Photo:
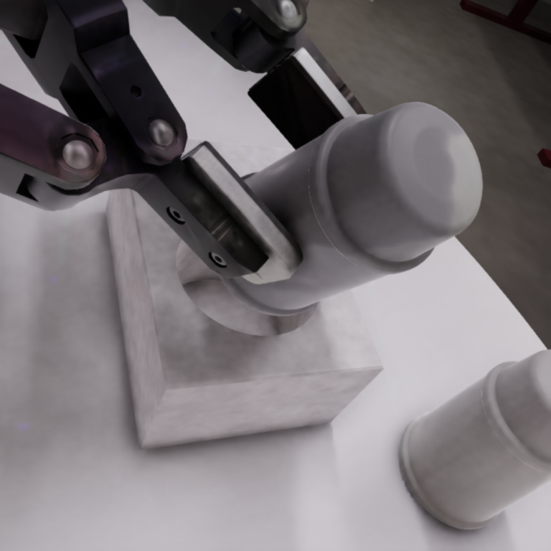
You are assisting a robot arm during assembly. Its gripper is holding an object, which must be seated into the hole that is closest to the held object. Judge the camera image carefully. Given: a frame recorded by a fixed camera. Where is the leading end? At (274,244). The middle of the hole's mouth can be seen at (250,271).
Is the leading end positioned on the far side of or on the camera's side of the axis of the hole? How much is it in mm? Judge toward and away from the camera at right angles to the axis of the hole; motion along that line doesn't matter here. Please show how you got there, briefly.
Leading end at (274,244), hole at (250,271)
Gap along the axis ≈ 17.5 mm
Pushed straight in, it lands at (256,278)
Its miss has a component of 3.6 px towards the camera
Scale that way ≈ 2.2 px/mm
Offset = 3.6 / 2.2 = 1.6 mm
Answer: Camera's side, 1.6 mm

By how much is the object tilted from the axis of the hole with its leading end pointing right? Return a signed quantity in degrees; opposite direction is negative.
-18

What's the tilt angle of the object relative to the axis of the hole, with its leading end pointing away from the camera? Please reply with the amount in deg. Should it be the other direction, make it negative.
+20

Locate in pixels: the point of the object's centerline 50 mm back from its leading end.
(377,191)

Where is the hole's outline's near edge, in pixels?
(222,325)

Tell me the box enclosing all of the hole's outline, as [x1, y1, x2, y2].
[176, 216, 319, 335]

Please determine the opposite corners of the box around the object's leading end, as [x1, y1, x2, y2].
[206, 175, 334, 316]

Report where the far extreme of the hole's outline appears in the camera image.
(274,227)

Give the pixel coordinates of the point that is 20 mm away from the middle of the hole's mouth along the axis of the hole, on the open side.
(270,231)

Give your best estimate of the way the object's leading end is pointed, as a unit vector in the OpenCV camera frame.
[-0.48, 0.19, 0.86]

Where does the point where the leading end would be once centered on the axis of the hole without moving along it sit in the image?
(268,237)

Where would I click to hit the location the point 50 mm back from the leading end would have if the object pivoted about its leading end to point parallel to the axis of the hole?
(344,111)
